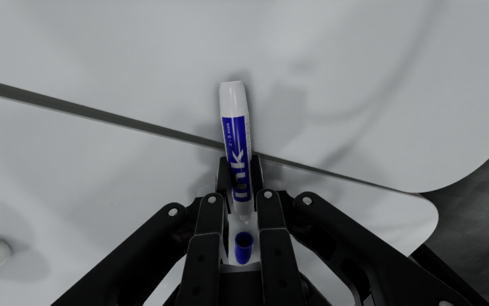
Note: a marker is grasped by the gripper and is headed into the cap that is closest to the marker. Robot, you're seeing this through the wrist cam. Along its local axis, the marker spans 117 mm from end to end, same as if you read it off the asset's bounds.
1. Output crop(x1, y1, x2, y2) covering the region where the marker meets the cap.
crop(190, 180, 290, 280)
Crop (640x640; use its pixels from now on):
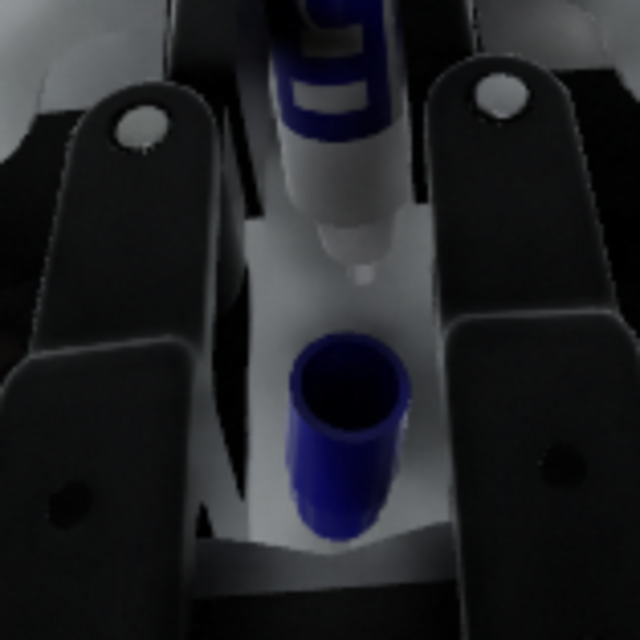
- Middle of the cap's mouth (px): (350, 384)
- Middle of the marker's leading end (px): (362, 272)
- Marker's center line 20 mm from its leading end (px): (351, 166)
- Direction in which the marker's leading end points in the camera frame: [0.08, 0.89, 0.45]
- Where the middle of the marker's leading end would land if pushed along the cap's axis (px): (349, 386)
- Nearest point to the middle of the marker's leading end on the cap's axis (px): (363, 270)
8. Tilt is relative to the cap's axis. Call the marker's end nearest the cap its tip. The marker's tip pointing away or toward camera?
away
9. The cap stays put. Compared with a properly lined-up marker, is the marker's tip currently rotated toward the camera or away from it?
The tip is rotated 3° away from the camera.
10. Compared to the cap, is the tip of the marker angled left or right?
Right.
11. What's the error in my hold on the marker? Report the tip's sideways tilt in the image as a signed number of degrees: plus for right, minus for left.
9°
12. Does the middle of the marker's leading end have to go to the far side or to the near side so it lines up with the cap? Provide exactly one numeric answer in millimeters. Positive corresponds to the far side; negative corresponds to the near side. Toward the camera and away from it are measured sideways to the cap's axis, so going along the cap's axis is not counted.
0
